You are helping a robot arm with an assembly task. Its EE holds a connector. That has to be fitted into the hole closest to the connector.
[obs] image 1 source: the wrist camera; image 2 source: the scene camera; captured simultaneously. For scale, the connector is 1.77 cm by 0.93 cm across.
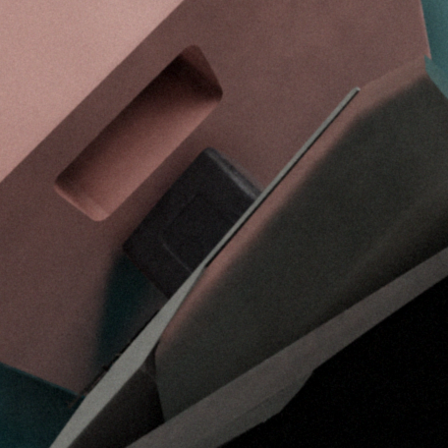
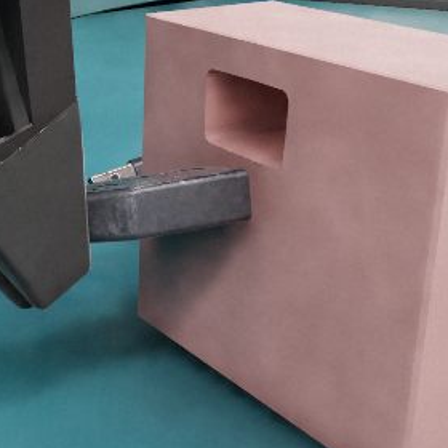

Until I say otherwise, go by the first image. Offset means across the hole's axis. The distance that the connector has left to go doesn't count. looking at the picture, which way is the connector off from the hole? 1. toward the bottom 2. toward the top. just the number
1
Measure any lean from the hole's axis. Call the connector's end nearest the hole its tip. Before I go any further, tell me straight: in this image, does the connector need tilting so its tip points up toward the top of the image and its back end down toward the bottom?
No
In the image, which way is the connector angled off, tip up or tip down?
Tip up
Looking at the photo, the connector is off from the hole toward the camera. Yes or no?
No
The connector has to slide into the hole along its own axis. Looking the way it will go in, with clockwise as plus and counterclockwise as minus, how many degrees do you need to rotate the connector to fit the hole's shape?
+14°
